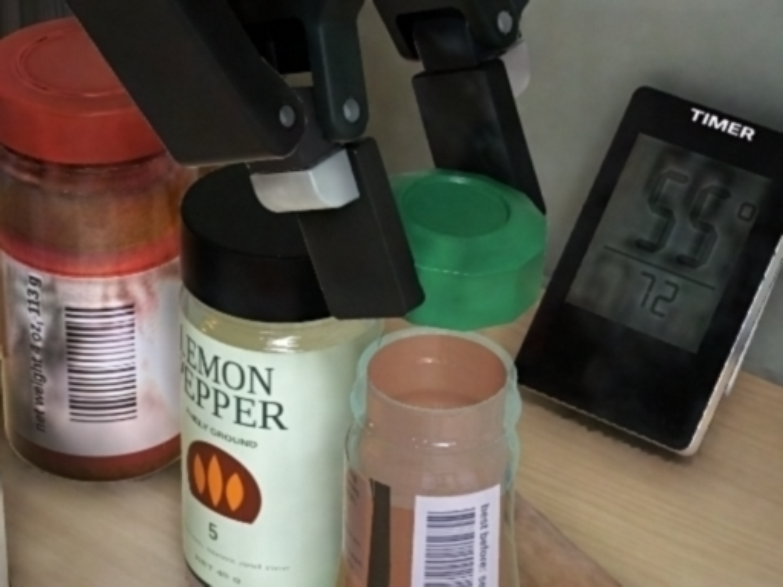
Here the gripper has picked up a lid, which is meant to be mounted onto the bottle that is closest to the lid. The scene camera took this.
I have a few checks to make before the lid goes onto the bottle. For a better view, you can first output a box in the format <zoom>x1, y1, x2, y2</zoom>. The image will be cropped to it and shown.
<zoom>200, 100, 580, 480</zoom>
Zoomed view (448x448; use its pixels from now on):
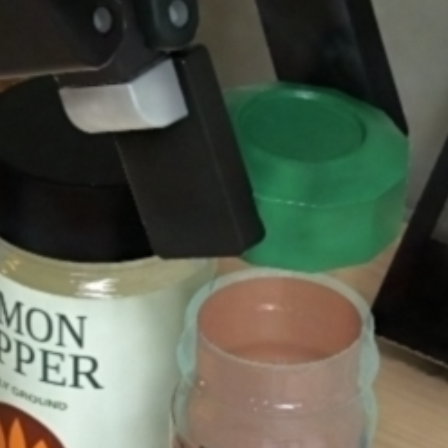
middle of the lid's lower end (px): (289, 206)
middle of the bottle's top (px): (279, 316)
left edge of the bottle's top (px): (184, 312)
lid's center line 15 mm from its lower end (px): (300, 137)
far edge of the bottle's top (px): (282, 265)
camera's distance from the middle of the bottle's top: 56.0 cm
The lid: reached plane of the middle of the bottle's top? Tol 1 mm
no
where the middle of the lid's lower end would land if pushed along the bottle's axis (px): (284, 323)
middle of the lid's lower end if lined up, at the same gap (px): (285, 200)
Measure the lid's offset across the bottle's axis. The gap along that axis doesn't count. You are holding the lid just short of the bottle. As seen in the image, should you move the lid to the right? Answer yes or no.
No
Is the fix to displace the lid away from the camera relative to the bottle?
Yes
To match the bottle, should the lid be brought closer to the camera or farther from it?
Farther
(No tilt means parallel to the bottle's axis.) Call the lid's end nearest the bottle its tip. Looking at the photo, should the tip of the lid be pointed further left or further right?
It should be pointed further right.
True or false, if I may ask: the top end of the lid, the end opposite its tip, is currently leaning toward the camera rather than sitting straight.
True
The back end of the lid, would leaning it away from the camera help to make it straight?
Yes
